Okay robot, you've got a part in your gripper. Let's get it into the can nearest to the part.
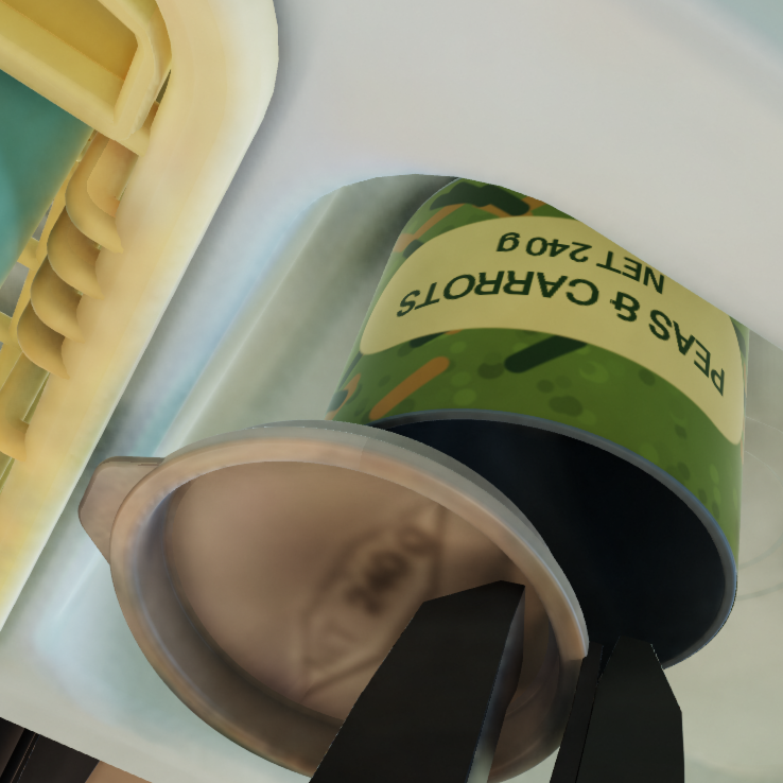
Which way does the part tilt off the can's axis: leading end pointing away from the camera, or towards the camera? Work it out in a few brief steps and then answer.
If it were straight, the part would be seen about 58° from end-on
It's seen about 47° from end-on
Its rear end leans 58 - 47 = 11° towards the camera, so its leading end points away from the camera
=> Away
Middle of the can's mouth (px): (504, 569)
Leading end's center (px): (359, 590)
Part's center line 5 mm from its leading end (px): (349, 616)
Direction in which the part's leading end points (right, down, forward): [0.23, -0.59, 0.78]
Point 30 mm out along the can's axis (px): (460, 765)
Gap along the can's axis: 8.4 mm
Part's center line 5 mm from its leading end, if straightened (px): (349, 621)
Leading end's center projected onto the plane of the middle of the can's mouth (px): (375, 543)
